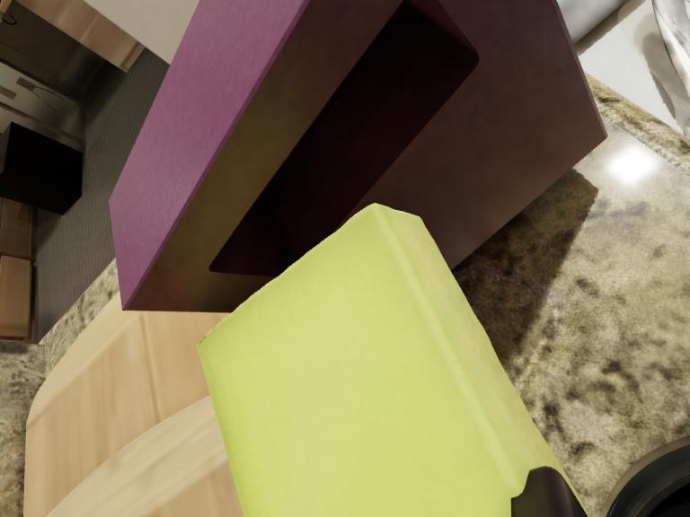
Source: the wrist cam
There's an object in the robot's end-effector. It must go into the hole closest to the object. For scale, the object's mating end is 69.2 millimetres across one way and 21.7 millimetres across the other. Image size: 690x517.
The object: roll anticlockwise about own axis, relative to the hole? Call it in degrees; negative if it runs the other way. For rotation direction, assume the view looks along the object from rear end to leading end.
-1

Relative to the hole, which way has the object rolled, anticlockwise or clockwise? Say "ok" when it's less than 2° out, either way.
ok

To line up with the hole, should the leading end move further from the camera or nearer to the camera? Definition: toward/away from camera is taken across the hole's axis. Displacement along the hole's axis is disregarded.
nearer

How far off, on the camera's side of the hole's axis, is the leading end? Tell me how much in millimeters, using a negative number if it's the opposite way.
-19.4

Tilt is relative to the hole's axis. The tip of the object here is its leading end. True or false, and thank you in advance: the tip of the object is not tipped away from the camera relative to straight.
True
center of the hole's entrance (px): [333, 174]
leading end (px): [295, 281]
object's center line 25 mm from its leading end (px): [331, 374]
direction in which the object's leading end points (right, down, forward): [-0.38, -0.85, 0.35]
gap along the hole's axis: 9.0 mm
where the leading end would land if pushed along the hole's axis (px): [284, 255]
